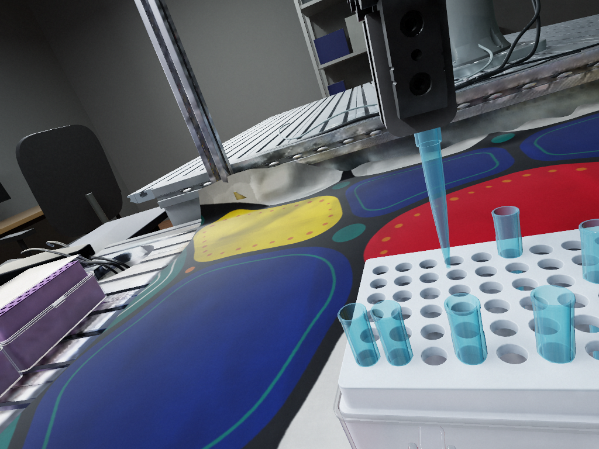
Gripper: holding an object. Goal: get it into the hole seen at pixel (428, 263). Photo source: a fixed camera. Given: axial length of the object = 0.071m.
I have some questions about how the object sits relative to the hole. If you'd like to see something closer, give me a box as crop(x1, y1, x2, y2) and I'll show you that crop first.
crop(400, 170, 530, 300)
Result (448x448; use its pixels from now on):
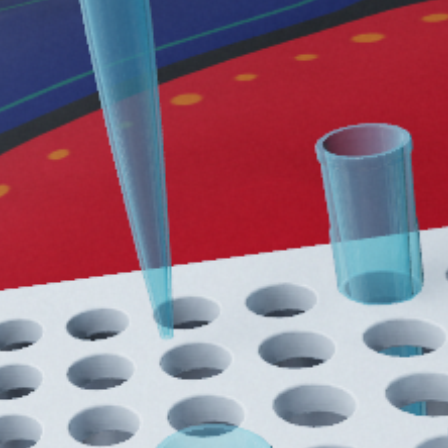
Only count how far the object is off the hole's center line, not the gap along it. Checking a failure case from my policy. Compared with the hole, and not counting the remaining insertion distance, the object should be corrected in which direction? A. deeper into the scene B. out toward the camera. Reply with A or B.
A
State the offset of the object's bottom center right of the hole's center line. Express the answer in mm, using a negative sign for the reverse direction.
7
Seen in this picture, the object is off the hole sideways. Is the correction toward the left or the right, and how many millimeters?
Toward the left, 7 mm
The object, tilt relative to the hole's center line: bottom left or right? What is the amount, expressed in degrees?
2° left
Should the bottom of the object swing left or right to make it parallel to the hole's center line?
Right
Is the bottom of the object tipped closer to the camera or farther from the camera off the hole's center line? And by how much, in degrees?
1° closer
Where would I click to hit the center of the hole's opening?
[97, 323]
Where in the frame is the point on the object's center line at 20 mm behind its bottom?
[143, 185]
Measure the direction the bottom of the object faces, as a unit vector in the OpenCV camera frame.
[0.28, 0.89, 0.35]
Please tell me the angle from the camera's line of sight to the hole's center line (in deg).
58
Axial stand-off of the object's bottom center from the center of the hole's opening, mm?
2 mm
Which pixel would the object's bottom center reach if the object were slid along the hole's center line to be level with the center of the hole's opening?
[169, 349]
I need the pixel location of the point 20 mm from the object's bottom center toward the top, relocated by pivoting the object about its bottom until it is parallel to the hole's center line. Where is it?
[135, 188]
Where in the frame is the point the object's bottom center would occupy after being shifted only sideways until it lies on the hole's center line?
[95, 311]
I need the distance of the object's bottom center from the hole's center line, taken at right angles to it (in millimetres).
11
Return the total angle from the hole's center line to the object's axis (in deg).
3
